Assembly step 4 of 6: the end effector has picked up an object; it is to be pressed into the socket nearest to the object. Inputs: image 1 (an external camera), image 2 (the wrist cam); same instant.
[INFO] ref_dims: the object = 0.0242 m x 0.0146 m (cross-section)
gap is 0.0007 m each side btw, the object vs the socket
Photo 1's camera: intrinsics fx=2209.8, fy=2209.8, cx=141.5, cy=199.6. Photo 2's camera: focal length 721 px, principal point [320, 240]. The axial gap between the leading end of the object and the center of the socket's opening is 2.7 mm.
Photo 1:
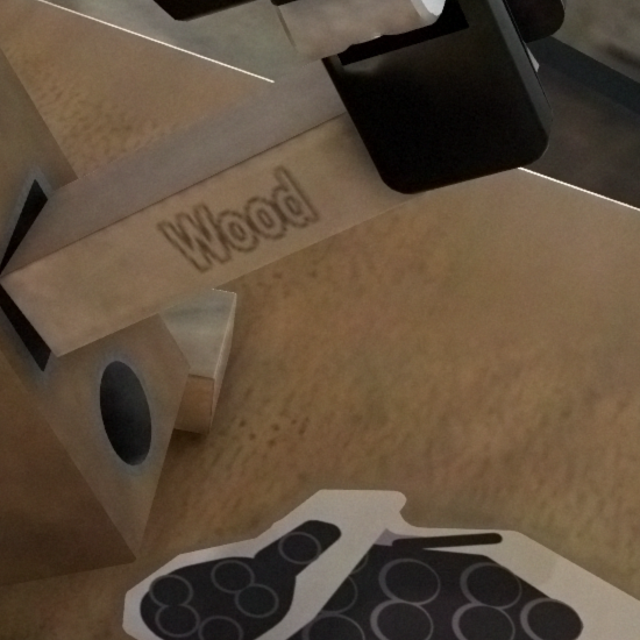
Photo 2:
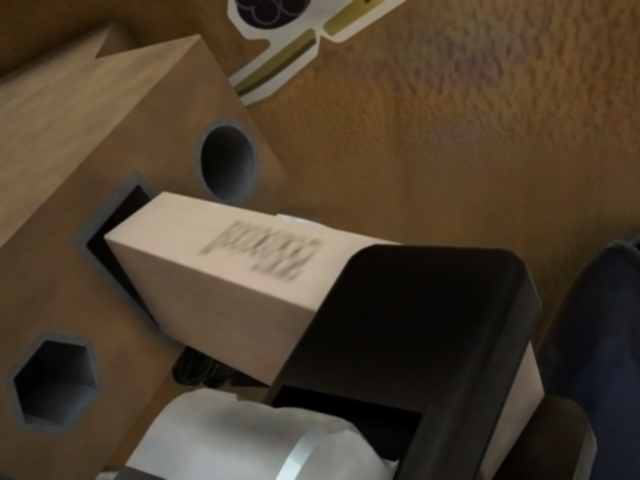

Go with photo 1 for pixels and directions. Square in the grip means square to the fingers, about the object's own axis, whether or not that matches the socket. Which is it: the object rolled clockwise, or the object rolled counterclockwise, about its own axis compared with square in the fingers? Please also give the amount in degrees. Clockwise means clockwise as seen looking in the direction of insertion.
Clockwise, 7°

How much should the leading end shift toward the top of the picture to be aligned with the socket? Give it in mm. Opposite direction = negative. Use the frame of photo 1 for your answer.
+0.4

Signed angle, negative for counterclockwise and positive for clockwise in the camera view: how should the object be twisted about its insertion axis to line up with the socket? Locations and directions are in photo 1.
-8°

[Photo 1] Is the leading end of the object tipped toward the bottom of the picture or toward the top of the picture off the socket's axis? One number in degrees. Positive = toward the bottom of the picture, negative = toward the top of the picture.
+9

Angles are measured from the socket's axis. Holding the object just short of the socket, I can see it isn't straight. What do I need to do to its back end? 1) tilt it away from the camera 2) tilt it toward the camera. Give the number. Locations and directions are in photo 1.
1

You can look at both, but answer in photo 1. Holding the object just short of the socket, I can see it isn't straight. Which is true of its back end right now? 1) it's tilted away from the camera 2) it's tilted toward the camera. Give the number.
2
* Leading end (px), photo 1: [54, 272]
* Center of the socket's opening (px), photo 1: [39, 273]
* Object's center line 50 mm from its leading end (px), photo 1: [336, 140]
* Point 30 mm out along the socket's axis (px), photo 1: [223, 227]
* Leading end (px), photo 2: [163, 263]
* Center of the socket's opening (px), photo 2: [152, 261]
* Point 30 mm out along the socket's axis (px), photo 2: [266, 267]
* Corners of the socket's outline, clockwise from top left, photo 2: [138, 183], [209, 275], [166, 335], [85, 245]
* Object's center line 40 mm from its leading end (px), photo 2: [302, 313]
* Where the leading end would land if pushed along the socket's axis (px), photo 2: [154, 263]
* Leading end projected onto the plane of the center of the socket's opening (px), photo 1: [38, 276]
